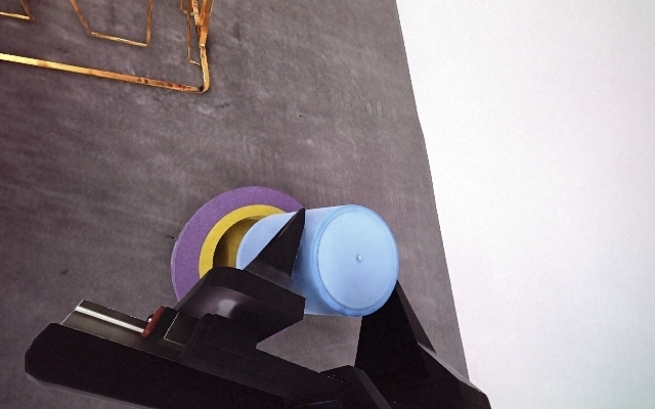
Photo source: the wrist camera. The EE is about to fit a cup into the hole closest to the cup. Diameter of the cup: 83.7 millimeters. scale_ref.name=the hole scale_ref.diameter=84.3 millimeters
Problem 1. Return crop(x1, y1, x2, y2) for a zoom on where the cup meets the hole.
crop(90, 99, 400, 409)
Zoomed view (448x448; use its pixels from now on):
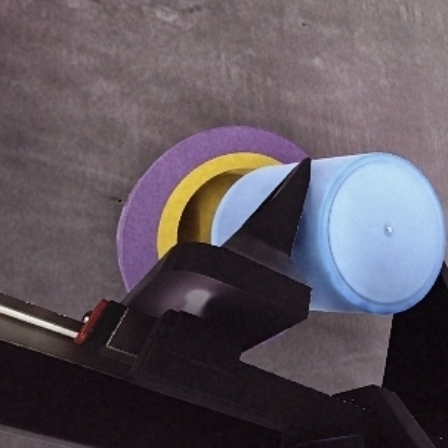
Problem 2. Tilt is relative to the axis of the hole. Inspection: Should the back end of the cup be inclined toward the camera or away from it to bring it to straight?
The back end should be inclined 3° away from the camera.
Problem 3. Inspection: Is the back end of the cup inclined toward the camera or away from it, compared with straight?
The back end is inclined 3° toward the camera.
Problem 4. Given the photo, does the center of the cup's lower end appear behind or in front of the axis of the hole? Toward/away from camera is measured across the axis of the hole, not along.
Behind
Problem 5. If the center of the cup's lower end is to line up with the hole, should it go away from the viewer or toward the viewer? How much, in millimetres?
13.2 mm toward
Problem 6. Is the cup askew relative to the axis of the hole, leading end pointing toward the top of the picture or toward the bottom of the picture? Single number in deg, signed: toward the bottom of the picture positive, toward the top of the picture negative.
2
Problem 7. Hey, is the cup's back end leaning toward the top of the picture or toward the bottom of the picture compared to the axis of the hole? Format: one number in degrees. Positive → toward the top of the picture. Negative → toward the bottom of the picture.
2
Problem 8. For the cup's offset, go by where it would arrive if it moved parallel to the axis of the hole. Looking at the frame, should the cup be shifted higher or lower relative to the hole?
Lower
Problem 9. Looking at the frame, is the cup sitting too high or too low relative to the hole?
Too high
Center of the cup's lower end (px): (282, 233)
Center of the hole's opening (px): (247, 232)
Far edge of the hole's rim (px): (305, 237)
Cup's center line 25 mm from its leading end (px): (298, 232)
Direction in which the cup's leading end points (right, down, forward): [-0.50, 0.20, 0.84]
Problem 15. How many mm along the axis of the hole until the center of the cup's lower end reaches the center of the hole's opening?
Hard to tell from this far: probably 12 to 37 mm. A closer look would help.
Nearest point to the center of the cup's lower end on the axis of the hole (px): (261, 233)
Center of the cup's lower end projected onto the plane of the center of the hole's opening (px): (267, 231)
